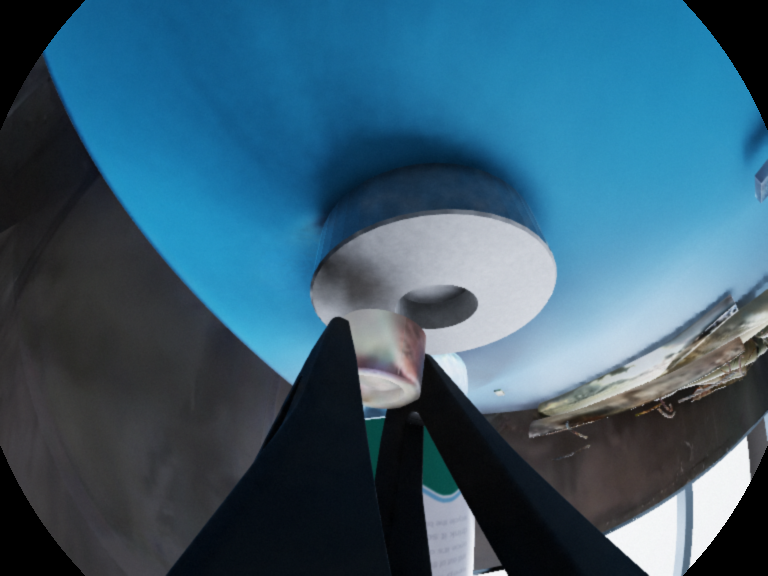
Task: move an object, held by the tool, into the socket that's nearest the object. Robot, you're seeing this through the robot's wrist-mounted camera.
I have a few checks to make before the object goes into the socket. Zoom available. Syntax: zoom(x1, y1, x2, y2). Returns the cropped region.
zoom(210, 230, 510, 530)
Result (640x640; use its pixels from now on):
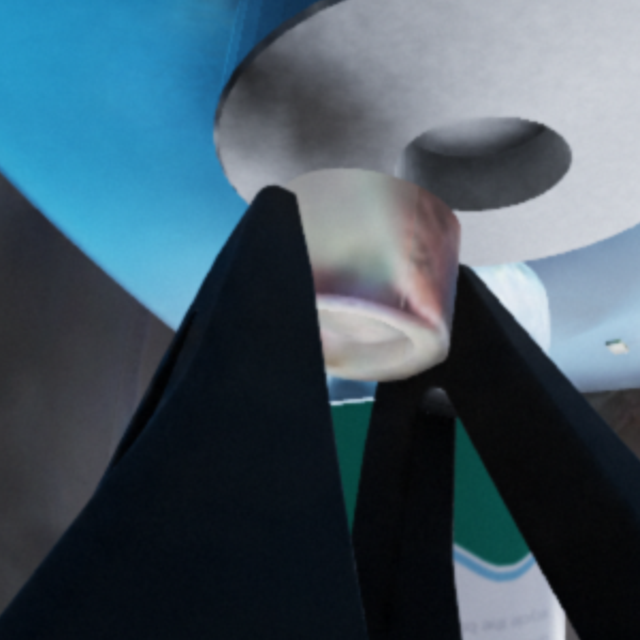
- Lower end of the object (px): (367, 225)
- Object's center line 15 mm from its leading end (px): (344, 345)
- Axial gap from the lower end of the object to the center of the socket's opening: 8.3 mm
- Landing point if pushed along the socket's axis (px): (368, 164)

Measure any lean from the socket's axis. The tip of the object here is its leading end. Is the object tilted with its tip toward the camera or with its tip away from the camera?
It's tilted 6° with its tip away from the camera.

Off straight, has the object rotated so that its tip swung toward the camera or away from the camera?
Away from the camera

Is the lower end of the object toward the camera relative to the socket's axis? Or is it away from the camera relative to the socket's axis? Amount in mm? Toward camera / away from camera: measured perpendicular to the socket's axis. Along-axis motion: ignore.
Toward, 2.5 mm

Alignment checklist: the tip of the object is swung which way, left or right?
right

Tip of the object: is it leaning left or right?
Right.
